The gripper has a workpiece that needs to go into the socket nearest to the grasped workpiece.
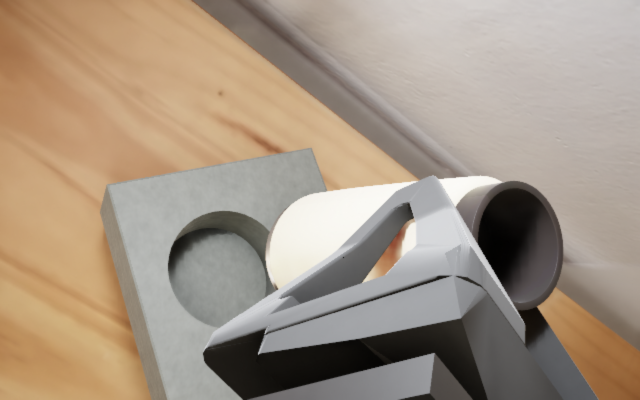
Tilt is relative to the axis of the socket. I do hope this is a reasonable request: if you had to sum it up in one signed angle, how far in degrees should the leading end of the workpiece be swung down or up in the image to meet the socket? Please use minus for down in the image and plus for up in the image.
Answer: -13°
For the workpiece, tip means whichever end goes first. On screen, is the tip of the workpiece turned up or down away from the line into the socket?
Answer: up
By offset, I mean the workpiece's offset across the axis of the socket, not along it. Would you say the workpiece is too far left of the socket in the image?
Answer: No
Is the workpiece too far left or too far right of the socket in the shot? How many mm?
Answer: Right, 31 mm
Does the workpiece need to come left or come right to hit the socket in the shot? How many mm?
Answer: Left, 31 mm
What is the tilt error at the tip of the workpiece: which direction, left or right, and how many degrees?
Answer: Left, 5°
